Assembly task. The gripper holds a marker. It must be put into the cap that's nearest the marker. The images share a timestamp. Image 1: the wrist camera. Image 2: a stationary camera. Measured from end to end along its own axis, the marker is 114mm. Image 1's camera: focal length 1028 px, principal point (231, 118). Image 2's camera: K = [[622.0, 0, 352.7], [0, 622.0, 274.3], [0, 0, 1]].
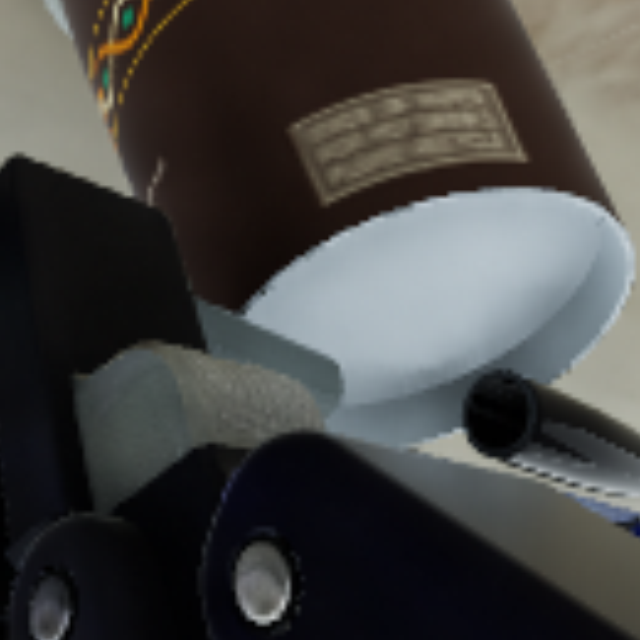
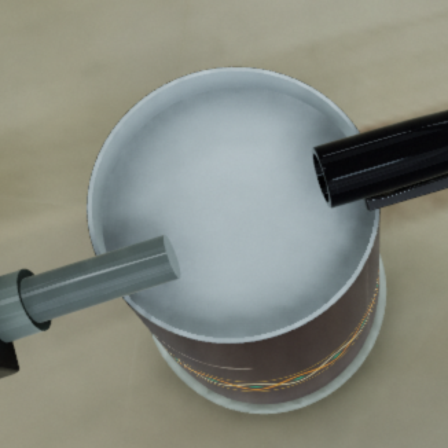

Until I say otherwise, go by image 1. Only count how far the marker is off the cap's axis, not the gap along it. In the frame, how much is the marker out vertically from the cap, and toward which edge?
5 mm, toward the bottom edge
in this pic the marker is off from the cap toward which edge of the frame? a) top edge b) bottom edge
b
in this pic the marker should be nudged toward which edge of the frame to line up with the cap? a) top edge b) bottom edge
a
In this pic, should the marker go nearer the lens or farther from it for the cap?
Nearer
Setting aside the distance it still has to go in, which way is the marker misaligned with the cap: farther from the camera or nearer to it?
Farther
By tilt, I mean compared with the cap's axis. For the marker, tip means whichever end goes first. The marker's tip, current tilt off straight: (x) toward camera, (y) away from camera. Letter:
x
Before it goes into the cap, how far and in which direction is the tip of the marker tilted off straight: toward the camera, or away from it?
2° toward the camera
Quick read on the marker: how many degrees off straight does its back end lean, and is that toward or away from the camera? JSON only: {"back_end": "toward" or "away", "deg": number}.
{"back_end": "away", "deg": 2}
